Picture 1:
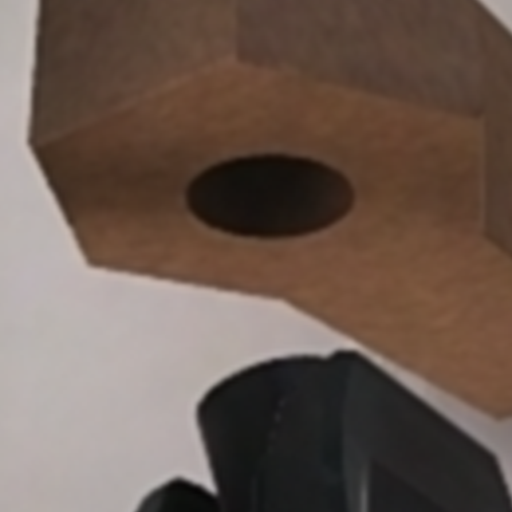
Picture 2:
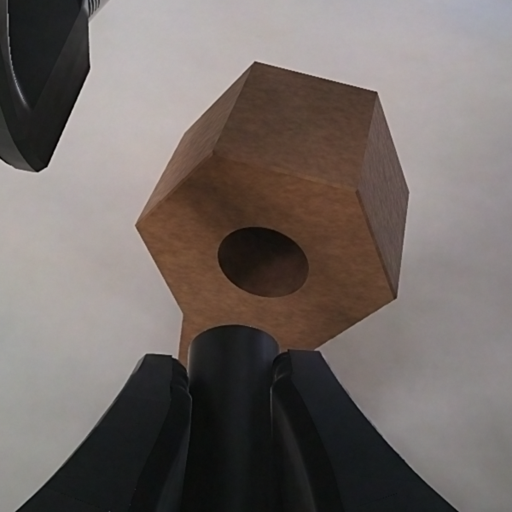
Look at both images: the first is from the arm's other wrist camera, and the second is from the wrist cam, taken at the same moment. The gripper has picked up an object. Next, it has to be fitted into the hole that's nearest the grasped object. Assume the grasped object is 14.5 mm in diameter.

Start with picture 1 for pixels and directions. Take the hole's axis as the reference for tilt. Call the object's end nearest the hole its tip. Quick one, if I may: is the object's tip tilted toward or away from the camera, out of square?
Away
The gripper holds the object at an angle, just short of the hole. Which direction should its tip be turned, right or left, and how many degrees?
Right, 15 degrees
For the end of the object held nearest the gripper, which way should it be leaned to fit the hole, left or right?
left
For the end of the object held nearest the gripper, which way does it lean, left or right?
right
